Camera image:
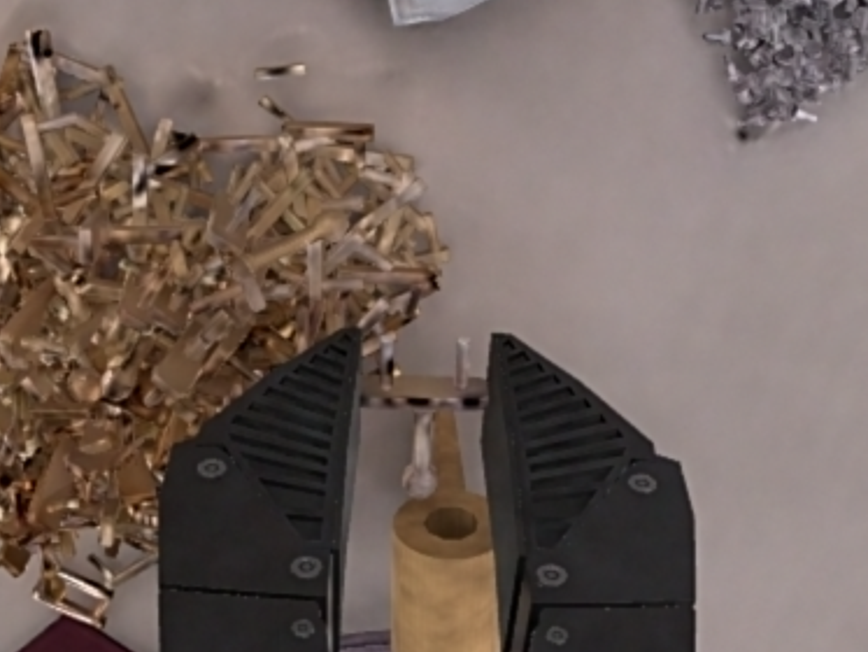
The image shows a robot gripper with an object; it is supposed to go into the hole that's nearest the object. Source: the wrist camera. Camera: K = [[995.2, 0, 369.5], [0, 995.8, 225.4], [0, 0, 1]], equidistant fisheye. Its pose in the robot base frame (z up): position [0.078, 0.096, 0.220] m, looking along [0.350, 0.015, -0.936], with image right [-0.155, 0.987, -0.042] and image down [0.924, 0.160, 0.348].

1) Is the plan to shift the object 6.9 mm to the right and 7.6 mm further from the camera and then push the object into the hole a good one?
Not yet. That move goes the wrong way. Swing the object's back end 5° further from the camera, pivoting on its leading end. Move the object 6.9 mm to the right and 7.6 mm nearer to the camera. Then guide it straight in.

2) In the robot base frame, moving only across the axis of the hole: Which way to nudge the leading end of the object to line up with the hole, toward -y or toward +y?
+y

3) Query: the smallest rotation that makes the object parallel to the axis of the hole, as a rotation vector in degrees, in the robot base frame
[1, -5, 1]

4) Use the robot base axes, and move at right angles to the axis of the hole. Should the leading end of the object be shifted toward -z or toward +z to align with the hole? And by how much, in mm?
+z, 7.9 mm

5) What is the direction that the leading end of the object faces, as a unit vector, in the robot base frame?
[0.98, 0.15, -0.09]
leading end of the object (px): (420, 493)
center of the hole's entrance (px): (451, 523)
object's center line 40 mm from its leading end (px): (425, 338)
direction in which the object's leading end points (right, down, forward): [0.00, 0.90, 0.43]
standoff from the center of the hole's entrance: 2.2 mm
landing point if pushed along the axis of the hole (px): (419, 501)
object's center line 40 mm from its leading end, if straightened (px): (422, 329)
